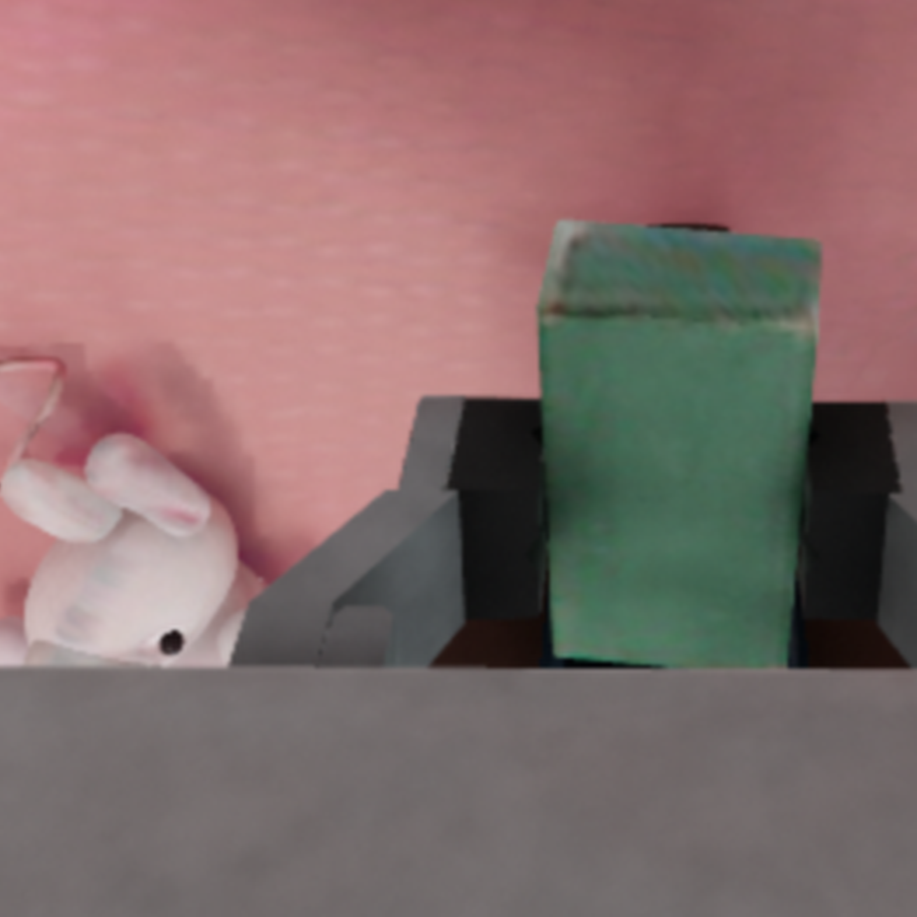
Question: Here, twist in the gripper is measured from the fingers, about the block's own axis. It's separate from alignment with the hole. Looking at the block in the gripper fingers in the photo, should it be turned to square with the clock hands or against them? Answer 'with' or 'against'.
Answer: against
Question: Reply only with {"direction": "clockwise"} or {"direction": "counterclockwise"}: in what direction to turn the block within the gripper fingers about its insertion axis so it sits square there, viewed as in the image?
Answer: {"direction": "counterclockwise"}
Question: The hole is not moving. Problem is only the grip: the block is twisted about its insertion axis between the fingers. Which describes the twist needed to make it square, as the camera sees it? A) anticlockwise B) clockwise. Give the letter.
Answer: A
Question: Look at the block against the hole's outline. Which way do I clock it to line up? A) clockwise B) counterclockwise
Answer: B
